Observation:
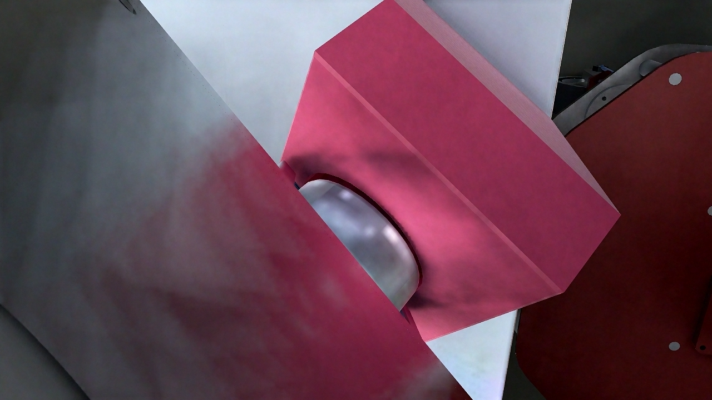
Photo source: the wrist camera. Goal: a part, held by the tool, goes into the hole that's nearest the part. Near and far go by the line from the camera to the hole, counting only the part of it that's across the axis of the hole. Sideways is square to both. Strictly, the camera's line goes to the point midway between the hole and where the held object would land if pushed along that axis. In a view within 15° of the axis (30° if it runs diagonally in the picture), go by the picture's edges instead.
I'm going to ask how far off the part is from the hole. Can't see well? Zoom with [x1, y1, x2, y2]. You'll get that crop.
[260, 100, 480, 320]
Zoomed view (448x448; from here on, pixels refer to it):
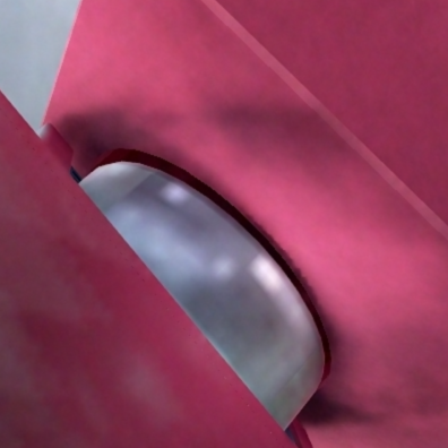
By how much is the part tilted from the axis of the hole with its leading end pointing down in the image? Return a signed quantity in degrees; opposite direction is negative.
-1
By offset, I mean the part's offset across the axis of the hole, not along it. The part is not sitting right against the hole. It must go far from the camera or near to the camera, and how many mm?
Far from the camera, by 3.0 mm.
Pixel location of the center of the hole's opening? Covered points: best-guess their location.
(203, 276)
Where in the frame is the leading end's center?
(206, 277)
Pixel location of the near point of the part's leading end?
(254, 230)
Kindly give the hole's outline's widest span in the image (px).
321 px
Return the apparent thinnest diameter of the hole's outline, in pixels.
127 px
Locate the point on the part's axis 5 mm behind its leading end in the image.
(183, 300)
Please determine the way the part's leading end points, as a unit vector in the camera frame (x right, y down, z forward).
[0.65, -0.63, 0.42]
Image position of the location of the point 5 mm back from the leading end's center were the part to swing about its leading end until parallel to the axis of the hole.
(183, 299)
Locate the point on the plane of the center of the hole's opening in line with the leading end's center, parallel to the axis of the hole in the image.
(211, 272)
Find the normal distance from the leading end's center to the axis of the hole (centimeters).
0.30 cm
